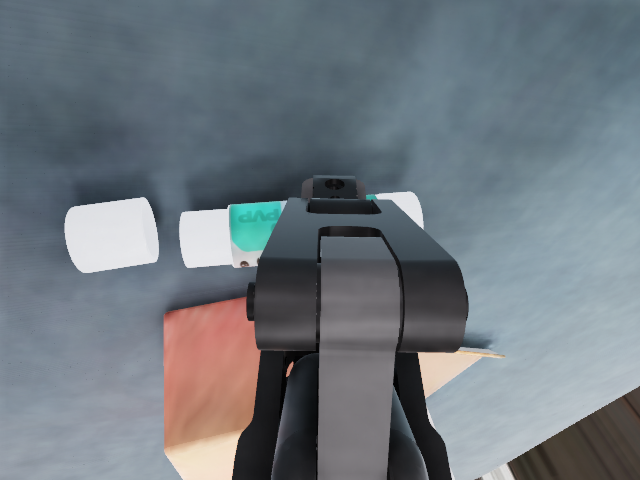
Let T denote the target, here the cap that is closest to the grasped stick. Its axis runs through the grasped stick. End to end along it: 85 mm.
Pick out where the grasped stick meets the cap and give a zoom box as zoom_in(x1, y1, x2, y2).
zoom_in(130, 150, 300, 320)
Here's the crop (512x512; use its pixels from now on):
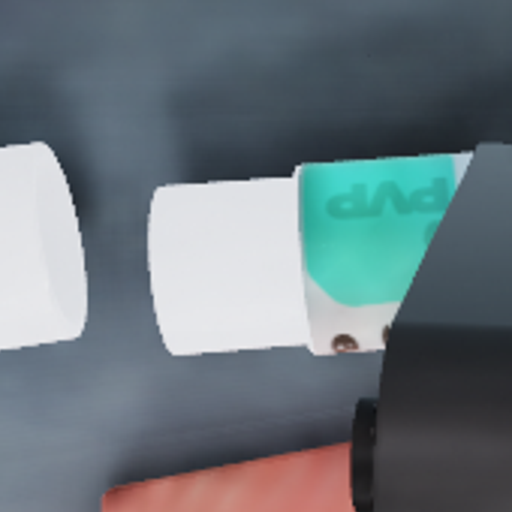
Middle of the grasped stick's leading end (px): [168, 270]
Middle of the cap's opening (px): [61, 240]
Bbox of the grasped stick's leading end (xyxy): [148, 186, 186, 355]
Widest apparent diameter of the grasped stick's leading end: 169 px
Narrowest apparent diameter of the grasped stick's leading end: 35 px
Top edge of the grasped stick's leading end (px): [160, 186]
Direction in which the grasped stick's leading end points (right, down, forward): [-0.99, 0.08, -0.11]
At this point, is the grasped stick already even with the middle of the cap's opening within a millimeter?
No
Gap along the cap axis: 12 mm
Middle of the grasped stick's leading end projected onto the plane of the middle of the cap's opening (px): [66, 286]
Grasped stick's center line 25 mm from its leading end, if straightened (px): [376, 238]
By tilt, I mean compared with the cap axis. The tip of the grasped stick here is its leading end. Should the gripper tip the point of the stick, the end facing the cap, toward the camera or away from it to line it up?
Toward the camera
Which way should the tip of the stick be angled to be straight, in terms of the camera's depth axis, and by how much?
Toward the camera, 4°
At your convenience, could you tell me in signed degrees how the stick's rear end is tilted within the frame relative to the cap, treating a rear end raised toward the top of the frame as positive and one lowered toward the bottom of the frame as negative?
-4°
